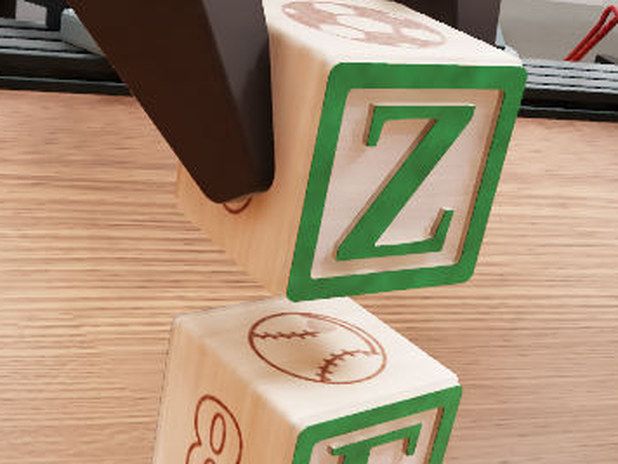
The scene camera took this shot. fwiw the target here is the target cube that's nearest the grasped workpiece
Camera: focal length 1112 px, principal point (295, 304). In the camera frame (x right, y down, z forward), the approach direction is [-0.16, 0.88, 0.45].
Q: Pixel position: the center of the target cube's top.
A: (318, 345)
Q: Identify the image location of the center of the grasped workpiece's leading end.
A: (318, 244)
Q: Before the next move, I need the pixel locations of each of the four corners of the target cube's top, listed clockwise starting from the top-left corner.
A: (168, 313), (334, 281), (469, 377), (297, 426)
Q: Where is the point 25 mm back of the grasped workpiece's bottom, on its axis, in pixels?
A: (356, 60)
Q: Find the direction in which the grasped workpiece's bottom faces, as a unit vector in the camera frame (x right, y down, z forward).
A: [-0.18, 0.88, 0.44]
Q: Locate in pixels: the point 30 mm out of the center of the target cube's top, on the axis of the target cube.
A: (359, 137)
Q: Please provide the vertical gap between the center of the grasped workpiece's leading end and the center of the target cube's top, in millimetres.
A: 14.0 mm
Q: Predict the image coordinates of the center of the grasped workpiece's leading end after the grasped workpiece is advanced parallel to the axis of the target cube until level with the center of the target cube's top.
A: (301, 336)
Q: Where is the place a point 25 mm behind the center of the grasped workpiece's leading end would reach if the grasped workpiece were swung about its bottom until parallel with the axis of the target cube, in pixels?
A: (353, 60)
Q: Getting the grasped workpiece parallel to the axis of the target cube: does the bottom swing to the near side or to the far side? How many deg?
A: Far side, 1 degree
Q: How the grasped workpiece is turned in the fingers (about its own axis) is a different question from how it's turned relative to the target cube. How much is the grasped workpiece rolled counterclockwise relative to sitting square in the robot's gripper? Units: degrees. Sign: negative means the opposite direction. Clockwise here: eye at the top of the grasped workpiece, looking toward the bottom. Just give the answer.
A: -6
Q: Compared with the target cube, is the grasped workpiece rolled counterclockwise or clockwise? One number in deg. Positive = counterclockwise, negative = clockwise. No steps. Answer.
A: -5
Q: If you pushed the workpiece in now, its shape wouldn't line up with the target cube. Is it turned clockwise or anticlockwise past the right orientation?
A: It's turned clockwise past it.
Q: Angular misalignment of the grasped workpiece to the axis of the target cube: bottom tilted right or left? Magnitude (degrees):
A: Left, 1 degree
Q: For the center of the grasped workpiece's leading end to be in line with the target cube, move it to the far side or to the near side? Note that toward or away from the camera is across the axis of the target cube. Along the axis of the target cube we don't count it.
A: Near side
